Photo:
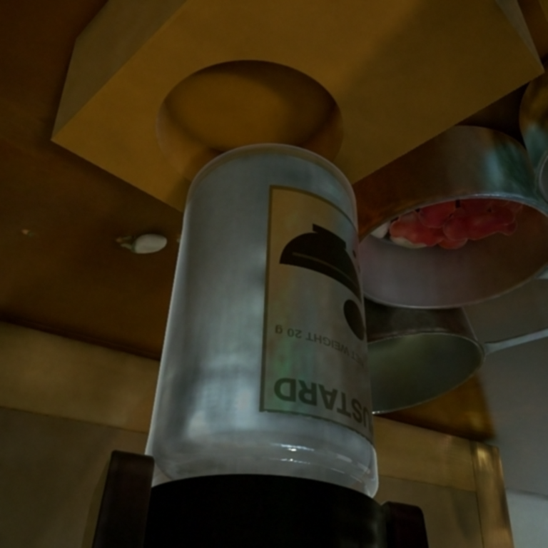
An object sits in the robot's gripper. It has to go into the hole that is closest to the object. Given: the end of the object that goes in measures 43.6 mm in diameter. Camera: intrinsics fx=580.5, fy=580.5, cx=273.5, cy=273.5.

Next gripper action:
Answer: Swing the object's rear end 3 deg to the right and 6 deg away from the viewer, pivoting on its leading end. Move the object 5 mm to the left and 18 mm toward the viewer. Then push it straight in.
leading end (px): [271, 204]
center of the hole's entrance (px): [250, 137]
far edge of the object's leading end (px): [270, 256]
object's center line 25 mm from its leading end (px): [268, 281]
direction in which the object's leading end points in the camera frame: [0.03, -0.80, 0.60]
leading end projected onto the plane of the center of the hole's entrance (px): [271, 186]
